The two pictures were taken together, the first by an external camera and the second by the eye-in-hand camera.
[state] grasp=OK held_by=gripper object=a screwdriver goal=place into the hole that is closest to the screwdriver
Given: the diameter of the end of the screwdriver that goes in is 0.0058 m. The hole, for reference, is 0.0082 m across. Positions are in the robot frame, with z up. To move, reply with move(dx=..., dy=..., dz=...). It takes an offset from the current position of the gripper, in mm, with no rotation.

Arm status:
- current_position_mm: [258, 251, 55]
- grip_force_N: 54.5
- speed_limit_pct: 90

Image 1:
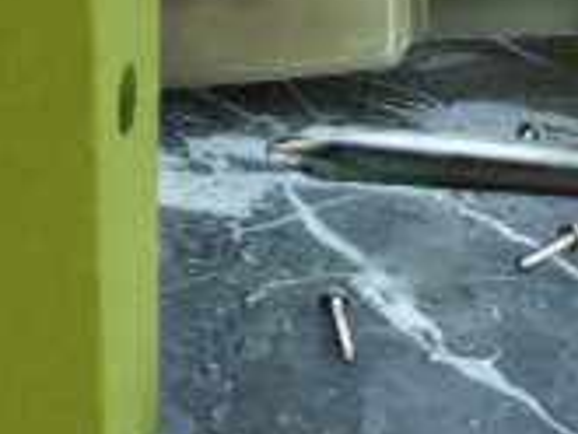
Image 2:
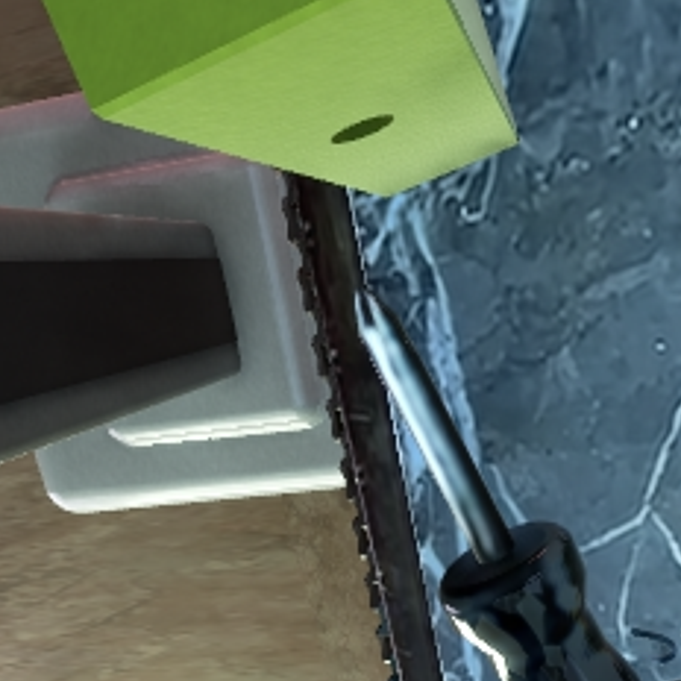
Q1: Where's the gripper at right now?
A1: [258, 251, 55]
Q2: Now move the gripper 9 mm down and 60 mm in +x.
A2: move(dx=60, dy=0, dz=-9)
